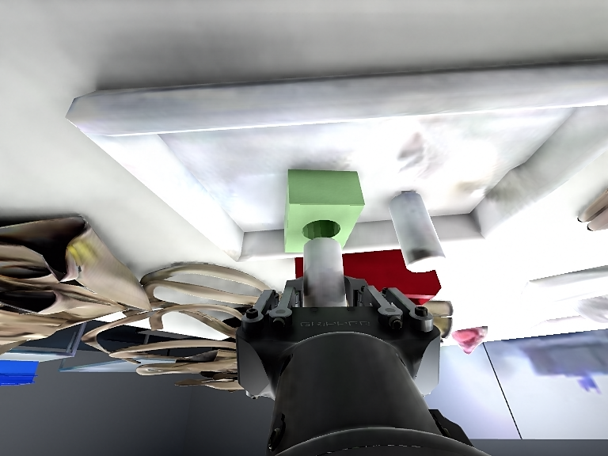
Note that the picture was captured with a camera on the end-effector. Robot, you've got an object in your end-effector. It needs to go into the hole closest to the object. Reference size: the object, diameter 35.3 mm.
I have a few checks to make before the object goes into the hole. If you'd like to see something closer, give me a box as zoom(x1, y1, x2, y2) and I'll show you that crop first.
zoom(250, 200, 390, 340)
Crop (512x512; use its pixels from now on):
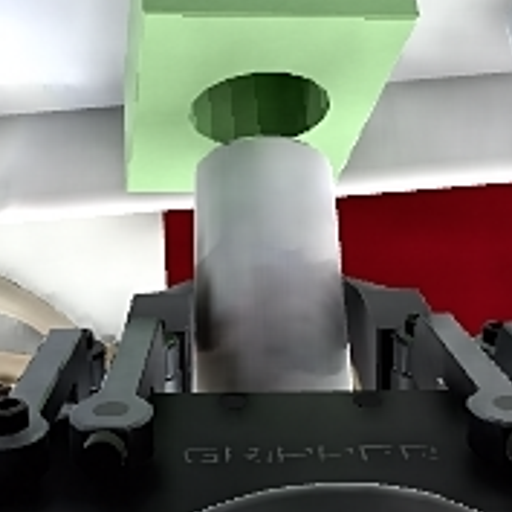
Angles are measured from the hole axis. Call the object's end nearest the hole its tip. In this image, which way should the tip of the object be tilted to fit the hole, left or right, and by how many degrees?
Left, 3.2 degrees
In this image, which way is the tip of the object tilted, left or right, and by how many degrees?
Right, 3.2 degrees
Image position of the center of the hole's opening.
(259, 111)
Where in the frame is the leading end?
(262, 165)
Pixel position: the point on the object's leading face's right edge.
(328, 161)
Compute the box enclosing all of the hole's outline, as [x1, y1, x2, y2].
[188, 71, 330, 145]
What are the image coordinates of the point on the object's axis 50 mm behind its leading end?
(271, 355)
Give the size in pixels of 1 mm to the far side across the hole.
1.9
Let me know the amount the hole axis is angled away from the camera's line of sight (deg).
59.1°
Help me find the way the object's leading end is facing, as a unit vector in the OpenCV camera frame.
[-0.01, -0.85, 0.53]
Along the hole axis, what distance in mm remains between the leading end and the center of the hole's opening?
15.3 mm
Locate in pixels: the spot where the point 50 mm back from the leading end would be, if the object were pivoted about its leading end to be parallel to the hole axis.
(283, 355)
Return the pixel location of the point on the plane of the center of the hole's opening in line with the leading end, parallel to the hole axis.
(256, 115)
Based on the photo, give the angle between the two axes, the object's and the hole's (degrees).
3.2°
